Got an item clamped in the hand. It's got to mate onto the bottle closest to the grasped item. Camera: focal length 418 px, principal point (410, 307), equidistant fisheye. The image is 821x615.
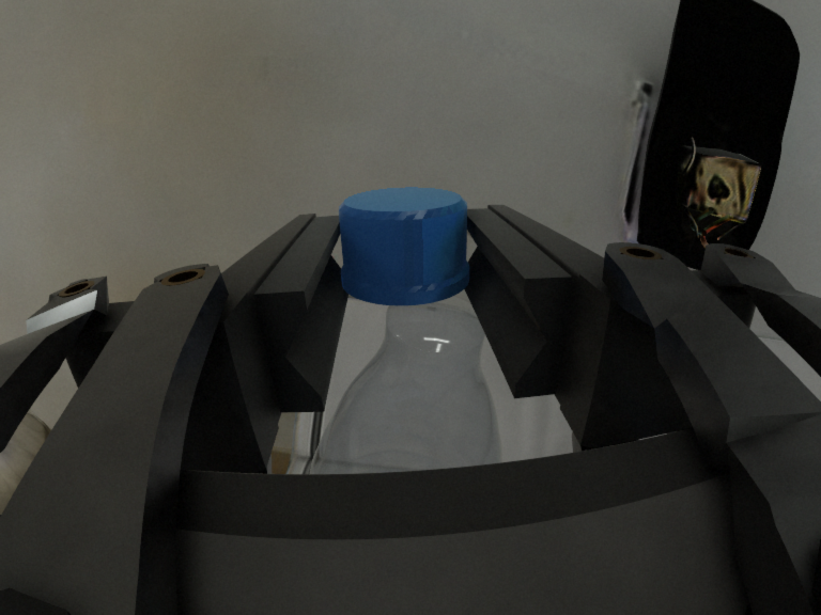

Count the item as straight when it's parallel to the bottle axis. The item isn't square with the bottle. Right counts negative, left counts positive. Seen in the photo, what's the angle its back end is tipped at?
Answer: 8°
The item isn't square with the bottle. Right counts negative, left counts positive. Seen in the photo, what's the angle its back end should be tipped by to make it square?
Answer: -8°
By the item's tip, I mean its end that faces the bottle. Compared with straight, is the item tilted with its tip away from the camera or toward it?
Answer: It's tilted with its tip toward the camera.
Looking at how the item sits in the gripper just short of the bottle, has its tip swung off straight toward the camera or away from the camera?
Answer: Its tip has swung 6° toward the camera.
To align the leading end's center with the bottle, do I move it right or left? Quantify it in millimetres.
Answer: right, 9.4 mm
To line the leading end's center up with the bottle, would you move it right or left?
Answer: right
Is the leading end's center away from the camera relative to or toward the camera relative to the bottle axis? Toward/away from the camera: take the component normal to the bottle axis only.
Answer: away
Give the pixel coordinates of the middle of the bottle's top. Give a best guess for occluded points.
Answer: (436, 319)
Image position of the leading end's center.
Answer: (405, 277)
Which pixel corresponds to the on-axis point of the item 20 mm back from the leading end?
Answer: (402, 201)
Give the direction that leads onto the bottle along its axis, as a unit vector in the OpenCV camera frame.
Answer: [-0.10, 0.83, 0.55]
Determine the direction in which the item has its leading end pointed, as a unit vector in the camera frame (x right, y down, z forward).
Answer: [0.03, 0.89, 0.45]
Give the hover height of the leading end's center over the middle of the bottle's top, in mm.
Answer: 7.5 mm
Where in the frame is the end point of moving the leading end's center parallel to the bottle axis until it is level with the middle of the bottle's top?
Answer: (402, 301)
